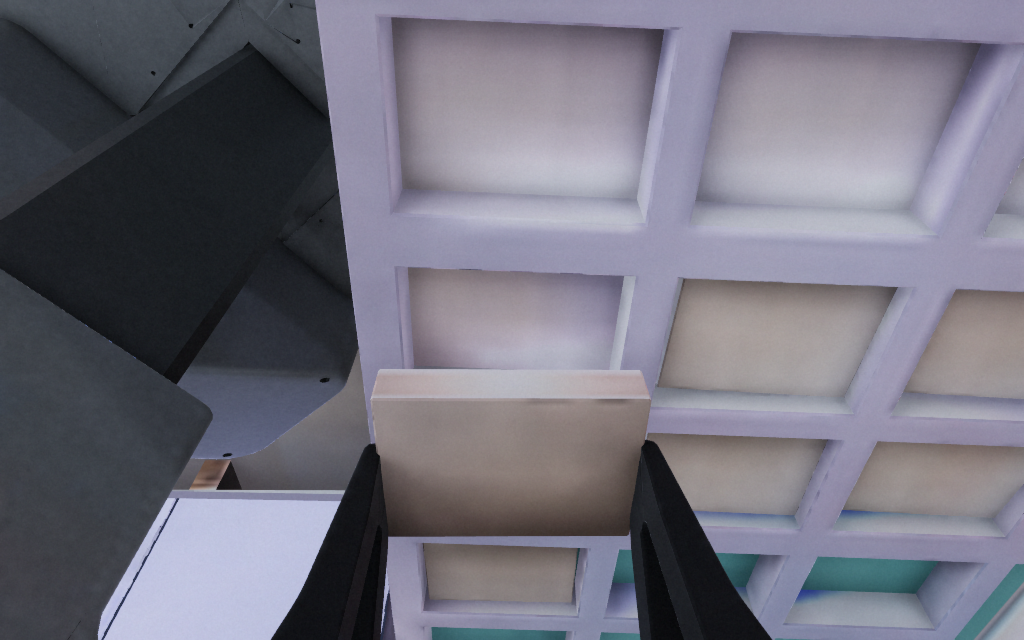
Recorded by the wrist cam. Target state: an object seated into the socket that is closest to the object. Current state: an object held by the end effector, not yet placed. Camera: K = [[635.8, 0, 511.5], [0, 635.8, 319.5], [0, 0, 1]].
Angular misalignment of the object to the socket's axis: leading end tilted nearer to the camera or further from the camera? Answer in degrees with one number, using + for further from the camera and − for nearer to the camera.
+4.3

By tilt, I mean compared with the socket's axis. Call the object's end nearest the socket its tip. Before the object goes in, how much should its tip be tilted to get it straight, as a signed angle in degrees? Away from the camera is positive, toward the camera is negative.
-4.3°

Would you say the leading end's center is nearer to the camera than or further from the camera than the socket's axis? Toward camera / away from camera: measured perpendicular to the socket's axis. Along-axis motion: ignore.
further

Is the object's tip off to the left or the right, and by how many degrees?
The left, 2.2°

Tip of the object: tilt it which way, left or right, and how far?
2.2° to the right

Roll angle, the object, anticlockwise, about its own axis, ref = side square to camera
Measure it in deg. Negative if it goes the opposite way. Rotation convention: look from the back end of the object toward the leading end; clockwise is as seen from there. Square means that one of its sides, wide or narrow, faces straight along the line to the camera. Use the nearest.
-2.2
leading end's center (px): [509, 440]
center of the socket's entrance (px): [513, 341]
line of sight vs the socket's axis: 37.2 deg
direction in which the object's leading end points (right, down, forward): [-0.02, -0.51, 0.86]
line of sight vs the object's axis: 41.6 deg
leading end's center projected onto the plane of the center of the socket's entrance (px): [511, 349]
